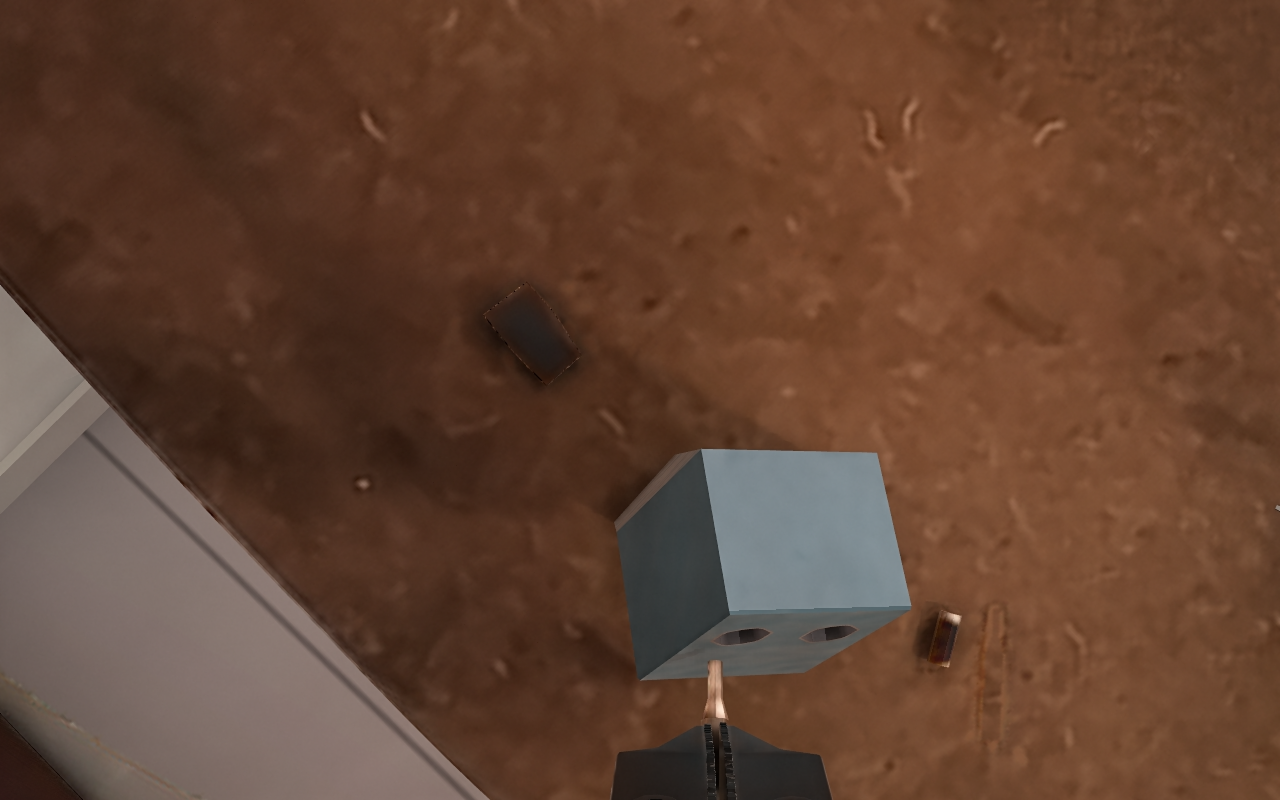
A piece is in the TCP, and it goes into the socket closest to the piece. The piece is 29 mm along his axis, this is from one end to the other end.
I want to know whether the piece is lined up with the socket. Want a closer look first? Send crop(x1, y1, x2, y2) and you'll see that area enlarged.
crop(600, 560, 820, 780)
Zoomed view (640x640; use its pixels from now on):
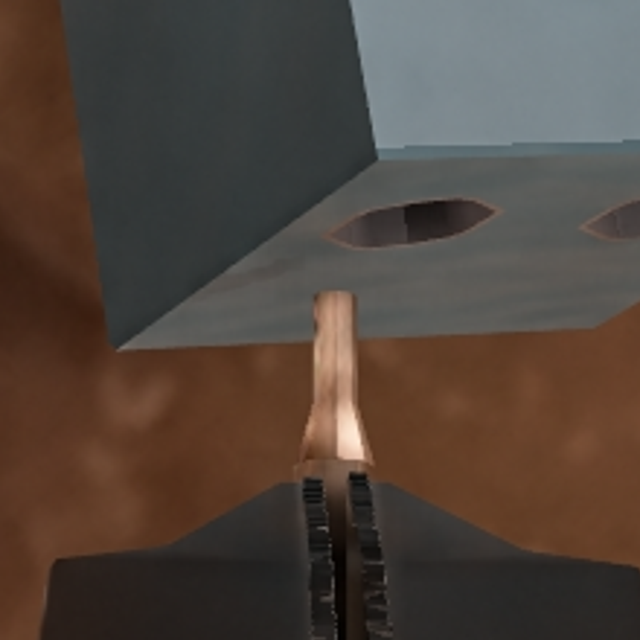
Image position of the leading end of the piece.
(335, 296)
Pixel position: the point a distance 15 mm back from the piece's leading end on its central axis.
(334, 567)
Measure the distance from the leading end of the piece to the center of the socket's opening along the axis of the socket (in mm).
2.7 mm
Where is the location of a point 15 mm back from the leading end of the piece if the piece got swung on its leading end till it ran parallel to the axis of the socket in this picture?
(379, 565)
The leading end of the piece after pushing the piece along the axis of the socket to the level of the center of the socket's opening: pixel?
(327, 249)
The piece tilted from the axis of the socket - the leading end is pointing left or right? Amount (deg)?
Right, 9.4°
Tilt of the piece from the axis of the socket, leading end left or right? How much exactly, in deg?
Right, 9.4°
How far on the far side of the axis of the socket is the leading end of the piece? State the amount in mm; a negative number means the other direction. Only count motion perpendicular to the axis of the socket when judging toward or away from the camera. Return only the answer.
+2.5
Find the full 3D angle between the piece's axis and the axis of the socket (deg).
9.5°
